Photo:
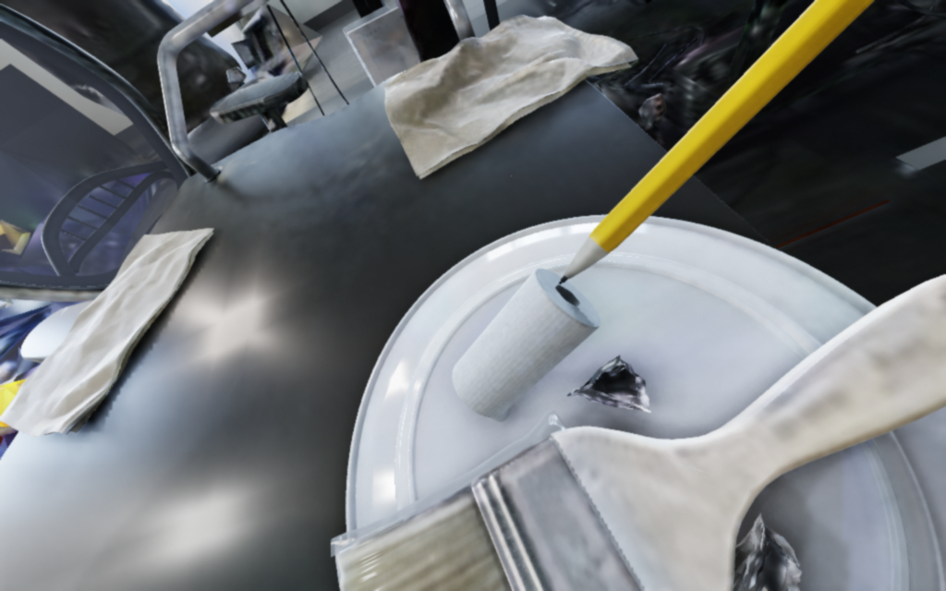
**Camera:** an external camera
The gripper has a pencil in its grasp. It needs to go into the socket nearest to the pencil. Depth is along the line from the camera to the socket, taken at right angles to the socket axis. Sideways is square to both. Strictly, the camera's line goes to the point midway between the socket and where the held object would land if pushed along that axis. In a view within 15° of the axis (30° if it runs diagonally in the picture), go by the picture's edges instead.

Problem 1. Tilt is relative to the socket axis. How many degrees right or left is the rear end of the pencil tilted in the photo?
2° right.
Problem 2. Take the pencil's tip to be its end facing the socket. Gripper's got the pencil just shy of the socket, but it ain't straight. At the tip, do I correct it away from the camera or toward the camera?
Away
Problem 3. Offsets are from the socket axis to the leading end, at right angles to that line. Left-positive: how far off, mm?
4 mm
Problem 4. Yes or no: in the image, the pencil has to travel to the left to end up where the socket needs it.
No
